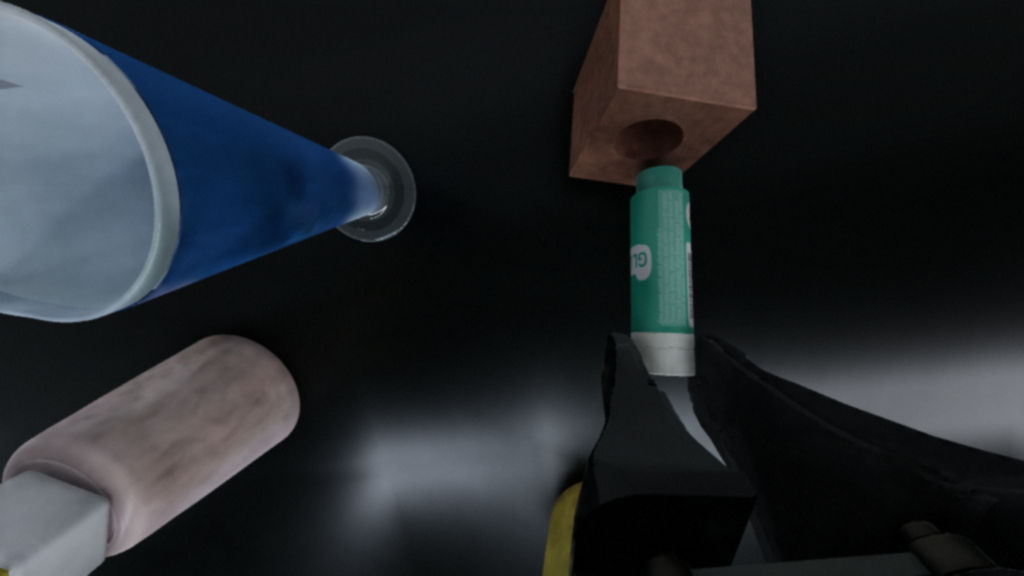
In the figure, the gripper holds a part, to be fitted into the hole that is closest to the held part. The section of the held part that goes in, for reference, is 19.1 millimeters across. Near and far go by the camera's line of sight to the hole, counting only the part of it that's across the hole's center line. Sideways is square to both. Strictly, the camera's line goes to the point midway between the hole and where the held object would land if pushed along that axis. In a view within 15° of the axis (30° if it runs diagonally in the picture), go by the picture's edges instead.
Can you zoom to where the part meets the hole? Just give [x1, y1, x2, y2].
[440, 60, 820, 440]
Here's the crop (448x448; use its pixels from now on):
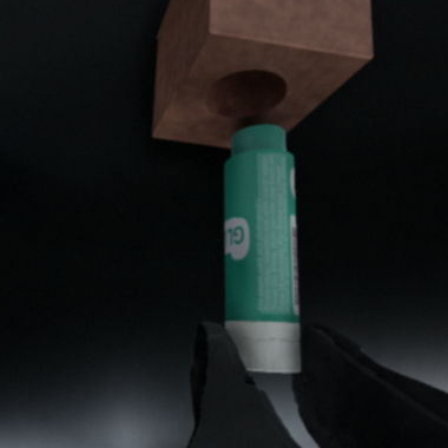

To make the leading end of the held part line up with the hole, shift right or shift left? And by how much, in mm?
Left, 4 mm

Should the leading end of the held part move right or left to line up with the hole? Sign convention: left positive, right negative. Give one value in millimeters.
4

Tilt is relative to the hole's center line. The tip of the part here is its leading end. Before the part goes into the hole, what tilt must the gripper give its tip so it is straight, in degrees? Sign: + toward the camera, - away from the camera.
-4°

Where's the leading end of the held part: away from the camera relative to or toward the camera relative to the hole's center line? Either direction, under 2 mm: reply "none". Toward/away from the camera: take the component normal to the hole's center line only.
Away

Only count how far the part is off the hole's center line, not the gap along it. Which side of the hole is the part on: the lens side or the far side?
the far side

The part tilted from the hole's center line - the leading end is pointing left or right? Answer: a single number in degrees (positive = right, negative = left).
-1
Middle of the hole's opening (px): (244, 95)
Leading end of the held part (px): (257, 136)
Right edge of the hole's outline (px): (287, 90)
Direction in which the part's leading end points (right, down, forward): [0.04, -0.99, 0.15]
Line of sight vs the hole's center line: 56°
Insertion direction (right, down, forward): [0.09, -0.98, 0.20]
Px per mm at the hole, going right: 3.9
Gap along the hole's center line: 5 mm
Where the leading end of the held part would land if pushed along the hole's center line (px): (257, 120)
